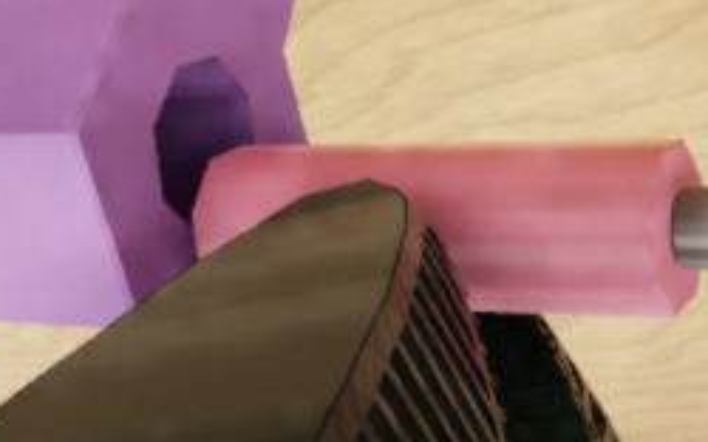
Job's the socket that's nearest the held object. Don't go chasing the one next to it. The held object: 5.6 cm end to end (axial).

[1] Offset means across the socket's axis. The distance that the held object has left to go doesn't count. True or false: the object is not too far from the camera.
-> False
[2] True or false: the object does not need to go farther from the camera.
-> True
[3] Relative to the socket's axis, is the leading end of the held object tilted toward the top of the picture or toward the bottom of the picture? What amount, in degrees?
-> down, 1°
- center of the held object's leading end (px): (234, 223)
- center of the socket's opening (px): (207, 145)
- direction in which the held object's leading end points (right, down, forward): [-0.88, 0.00, 0.48]
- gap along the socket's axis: 2 mm
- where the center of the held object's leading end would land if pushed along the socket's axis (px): (216, 222)
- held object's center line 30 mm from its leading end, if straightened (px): (575, 231)
